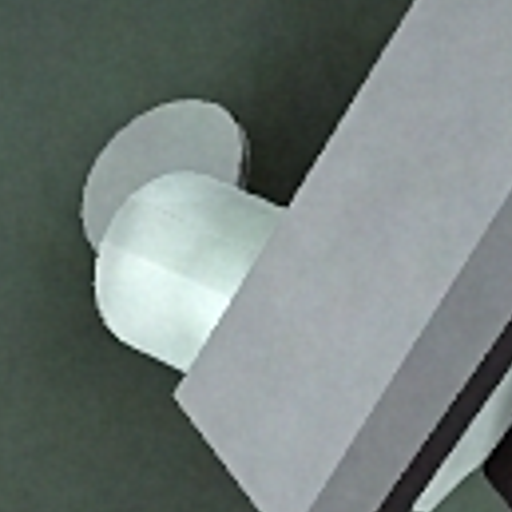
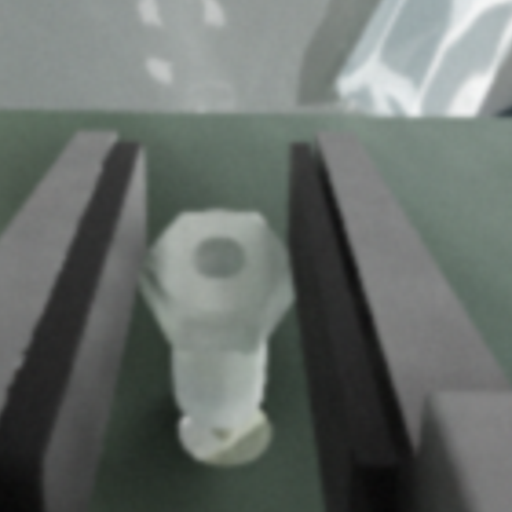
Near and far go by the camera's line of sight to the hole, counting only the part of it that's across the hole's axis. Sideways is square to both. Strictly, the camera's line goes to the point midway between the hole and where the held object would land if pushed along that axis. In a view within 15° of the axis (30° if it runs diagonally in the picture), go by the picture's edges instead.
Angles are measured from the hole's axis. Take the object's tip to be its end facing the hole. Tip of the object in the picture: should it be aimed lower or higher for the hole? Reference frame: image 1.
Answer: higher
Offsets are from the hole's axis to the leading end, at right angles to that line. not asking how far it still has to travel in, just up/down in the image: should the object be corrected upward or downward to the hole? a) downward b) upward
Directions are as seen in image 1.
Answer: b
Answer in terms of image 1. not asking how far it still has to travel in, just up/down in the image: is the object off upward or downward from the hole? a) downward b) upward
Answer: a
